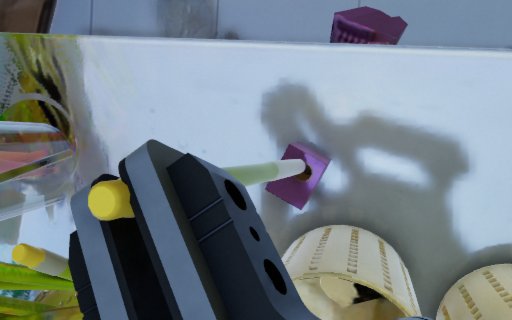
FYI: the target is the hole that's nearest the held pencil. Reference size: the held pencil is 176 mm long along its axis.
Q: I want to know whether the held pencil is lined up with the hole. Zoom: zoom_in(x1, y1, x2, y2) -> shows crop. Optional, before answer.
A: zoom_in(240, 120, 340, 220)
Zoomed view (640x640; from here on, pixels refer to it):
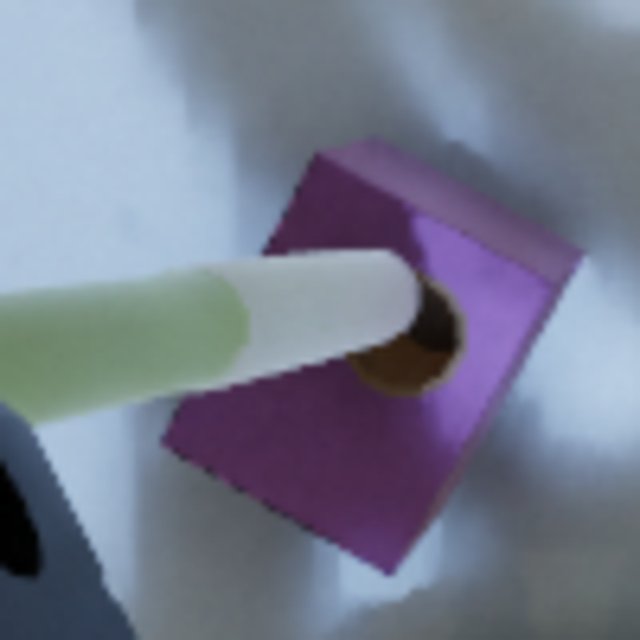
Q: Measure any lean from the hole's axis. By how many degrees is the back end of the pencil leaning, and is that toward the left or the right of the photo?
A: 2.8°, toward the left.
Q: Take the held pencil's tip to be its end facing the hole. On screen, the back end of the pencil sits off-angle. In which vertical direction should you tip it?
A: Down
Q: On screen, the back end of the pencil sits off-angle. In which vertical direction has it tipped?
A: Up
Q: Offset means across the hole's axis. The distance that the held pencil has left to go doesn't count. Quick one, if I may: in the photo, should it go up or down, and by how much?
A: Down, 4 mm
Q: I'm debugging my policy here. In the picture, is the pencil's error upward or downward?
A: Upward
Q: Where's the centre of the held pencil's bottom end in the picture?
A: (377, 295)
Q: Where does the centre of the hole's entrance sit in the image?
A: (404, 333)
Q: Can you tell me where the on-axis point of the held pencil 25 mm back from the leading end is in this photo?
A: (313, 306)
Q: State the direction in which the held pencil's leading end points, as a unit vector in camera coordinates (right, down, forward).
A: [0.27, -0.02, 0.96]
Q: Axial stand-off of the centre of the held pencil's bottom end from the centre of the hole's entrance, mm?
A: Can't tell exactly when looking along the axis: about 0 to 27 mm. A side view would settle it.
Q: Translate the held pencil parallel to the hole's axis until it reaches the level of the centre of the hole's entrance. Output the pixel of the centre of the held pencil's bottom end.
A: (390, 286)
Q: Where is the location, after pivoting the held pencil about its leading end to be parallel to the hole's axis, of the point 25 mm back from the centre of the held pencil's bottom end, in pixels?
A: (330, 324)
